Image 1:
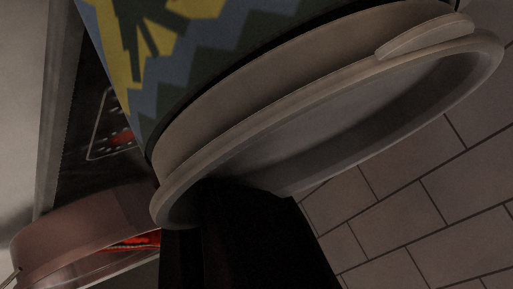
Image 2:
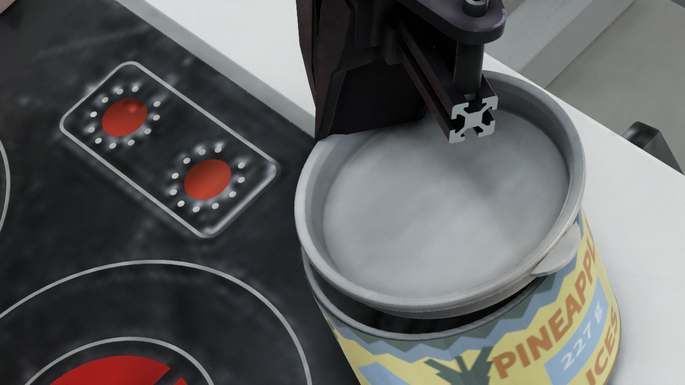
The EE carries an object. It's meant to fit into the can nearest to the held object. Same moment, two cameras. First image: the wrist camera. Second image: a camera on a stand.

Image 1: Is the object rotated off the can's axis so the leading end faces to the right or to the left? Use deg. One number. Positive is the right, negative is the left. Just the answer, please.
1

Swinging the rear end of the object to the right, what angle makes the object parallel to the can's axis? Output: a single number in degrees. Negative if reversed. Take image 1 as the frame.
1

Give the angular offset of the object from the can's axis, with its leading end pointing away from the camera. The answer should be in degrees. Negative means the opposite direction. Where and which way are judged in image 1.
1

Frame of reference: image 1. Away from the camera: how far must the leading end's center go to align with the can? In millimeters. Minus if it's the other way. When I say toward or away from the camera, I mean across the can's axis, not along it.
3.5

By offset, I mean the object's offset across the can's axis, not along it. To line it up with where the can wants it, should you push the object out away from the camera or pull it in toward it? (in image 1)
Push out

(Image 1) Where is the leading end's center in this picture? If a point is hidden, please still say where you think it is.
[303, 101]

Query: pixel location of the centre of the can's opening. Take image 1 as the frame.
[303, 92]

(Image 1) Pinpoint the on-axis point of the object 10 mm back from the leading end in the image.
[328, 150]

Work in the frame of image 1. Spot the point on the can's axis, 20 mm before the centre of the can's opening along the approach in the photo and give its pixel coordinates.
[354, 187]

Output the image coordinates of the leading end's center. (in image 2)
[447, 209]

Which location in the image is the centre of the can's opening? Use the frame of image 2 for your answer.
[434, 220]

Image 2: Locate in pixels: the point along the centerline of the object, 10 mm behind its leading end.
[436, 182]

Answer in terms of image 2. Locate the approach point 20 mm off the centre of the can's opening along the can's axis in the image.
[411, 166]

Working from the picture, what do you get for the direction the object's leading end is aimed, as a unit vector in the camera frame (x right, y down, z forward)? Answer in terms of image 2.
[0.26, 0.60, 0.76]

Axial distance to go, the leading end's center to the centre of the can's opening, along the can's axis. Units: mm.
2.6 mm

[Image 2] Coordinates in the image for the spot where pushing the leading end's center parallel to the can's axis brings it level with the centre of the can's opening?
[450, 216]

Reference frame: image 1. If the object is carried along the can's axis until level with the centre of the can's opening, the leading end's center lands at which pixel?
[297, 89]
